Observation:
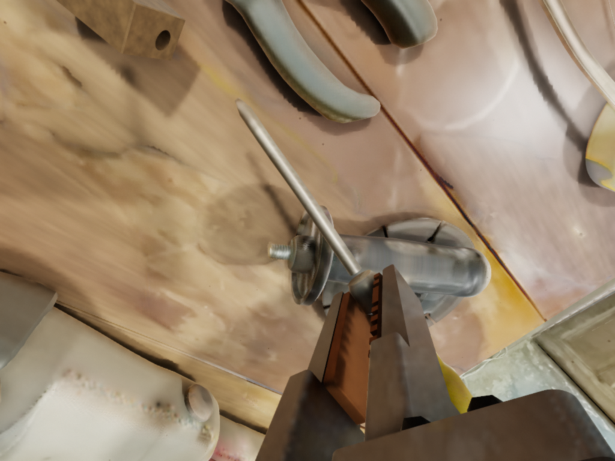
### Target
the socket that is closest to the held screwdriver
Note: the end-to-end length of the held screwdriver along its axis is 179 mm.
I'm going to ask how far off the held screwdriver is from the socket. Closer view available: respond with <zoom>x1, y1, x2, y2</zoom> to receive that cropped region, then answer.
<zoom>120, 0, 330, 210</zoom>
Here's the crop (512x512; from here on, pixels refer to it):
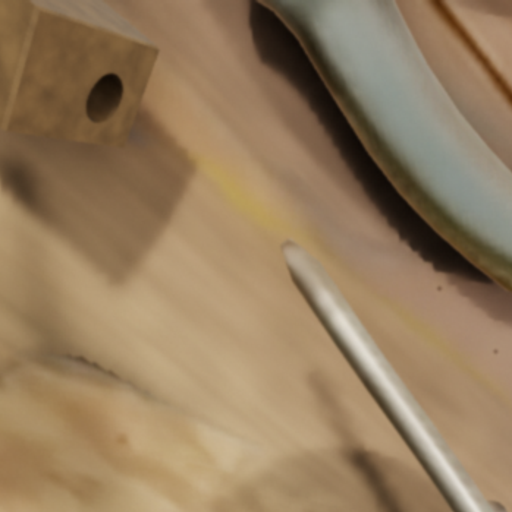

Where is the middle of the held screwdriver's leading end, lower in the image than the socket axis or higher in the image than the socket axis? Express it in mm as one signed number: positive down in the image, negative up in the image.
-1
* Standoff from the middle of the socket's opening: 33 mm

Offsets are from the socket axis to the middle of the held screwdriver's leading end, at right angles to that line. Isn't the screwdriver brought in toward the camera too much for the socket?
Yes

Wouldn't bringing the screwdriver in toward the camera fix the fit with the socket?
No
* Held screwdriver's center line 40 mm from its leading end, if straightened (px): (509, 426)

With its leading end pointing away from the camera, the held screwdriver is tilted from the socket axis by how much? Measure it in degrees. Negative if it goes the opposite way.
+4
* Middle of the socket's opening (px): (104, 98)
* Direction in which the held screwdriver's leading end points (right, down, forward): [-0.56, -0.83, 0.00]
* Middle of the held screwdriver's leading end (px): (285, 242)
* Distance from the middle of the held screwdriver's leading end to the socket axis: 2 mm
